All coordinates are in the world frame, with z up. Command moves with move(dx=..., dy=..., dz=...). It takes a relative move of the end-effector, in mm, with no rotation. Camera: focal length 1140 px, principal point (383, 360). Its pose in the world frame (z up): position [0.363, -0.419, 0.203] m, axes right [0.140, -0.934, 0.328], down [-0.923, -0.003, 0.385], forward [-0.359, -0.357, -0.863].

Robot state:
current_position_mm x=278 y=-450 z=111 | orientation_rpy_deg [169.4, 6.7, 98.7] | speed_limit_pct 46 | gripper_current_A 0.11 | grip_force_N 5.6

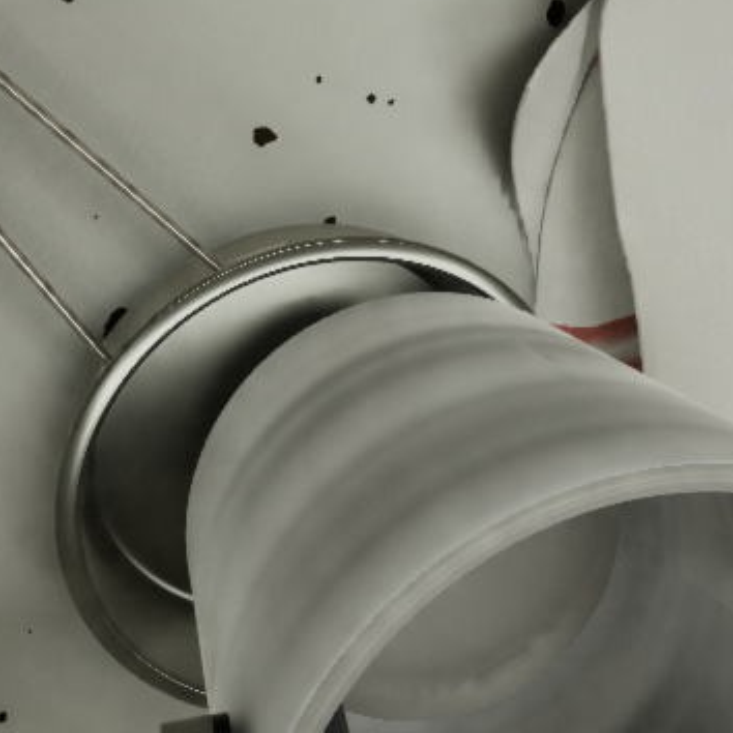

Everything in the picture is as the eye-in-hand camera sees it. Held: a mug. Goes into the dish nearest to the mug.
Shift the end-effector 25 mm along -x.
move(dx=-25, dy=0, dz=0)
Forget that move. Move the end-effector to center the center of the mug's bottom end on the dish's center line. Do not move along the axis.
move(dx=-1, dy=12, dz=0)
